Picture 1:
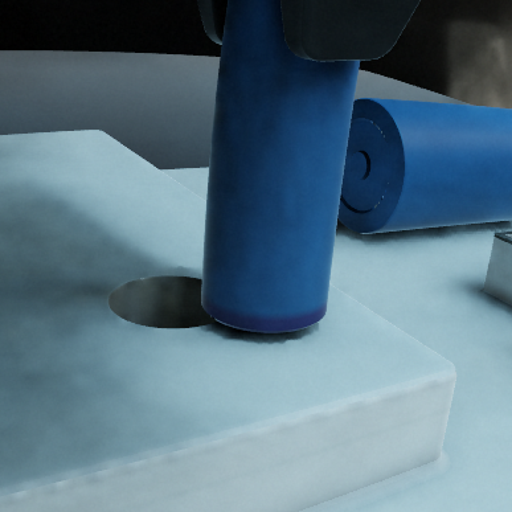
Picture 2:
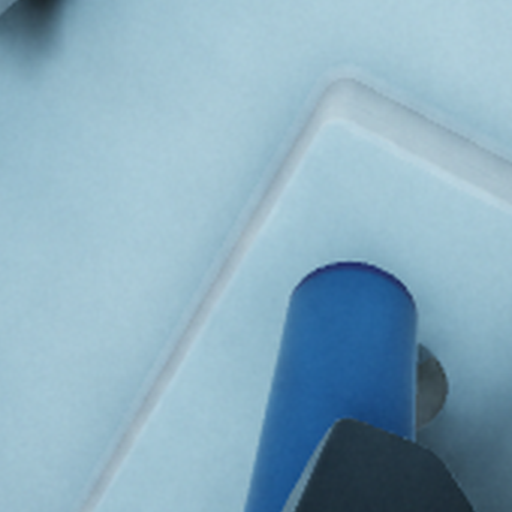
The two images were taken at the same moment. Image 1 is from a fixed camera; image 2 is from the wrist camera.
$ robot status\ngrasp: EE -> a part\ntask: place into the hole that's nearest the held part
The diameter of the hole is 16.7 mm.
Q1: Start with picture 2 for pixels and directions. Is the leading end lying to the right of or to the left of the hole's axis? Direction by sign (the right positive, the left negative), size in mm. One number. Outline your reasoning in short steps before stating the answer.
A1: Leading end at (352, 314), hole at (381, 386)
Gap along the axis ≈ 1.2 mm
Pushed straight in, it lands at (353, 308)
Its miss has a component of 34.9 px to the left
Scale that way ≈ 7.89 px/mm
Offset = 34.9 / 7.89 = 4.4 mm
So: -4.4
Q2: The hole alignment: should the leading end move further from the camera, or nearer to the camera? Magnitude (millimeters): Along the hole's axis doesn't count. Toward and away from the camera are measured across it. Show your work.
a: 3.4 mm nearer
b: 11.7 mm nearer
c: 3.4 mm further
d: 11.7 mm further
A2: Picture 2: leading end at (352, 314), hole at (381, 386)
Picture 1: leading end at (263, 307), hole at (172, 299)
Let g be the gap along the axis, d the offset away from picture 2's camera, and s the offset to the right in picture 2
s ≈ -4.4 mm
In picture 2 it looks -8.5 mm out along the axis: 0.63 g + 0.78 d + 0.02 s = -8.5
In picture 1 it looks -0.8 mm out along the axis: 0.92 g + 0.27 d - 0.3 s = -0.8
Solving: g = 1.1 mm, d = -11.7 mm
So: d
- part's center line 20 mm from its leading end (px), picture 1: (278, 150)
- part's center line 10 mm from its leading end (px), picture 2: (346, 365)
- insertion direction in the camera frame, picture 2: [0.11, -0.46, 0.88]
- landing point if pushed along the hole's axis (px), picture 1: (263, 315)
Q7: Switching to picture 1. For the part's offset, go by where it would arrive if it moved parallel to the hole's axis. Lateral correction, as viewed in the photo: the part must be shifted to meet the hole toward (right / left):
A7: Left
